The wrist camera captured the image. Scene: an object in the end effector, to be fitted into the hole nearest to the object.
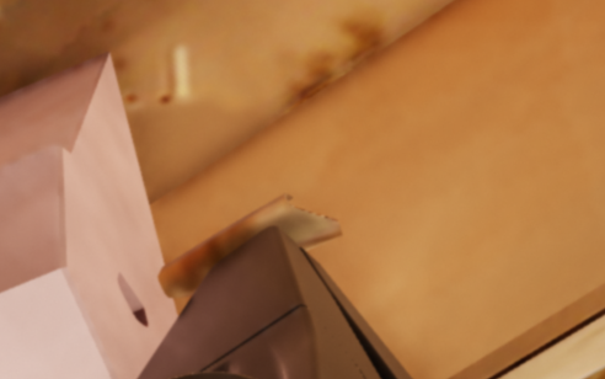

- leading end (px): (162, 284)
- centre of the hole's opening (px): (133, 302)
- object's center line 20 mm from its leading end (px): (305, 224)
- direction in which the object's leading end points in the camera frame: [-0.90, 0.40, 0.20]
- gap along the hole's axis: 4 mm
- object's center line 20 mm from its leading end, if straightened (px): (309, 224)
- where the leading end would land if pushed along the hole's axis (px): (130, 296)

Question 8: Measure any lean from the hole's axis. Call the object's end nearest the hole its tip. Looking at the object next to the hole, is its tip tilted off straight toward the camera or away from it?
Its tip is tilted off away from the camera.

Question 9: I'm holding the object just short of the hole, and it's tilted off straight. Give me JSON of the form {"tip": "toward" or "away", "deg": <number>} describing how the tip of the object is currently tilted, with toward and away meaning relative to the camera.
{"tip": "away", "deg": 6}
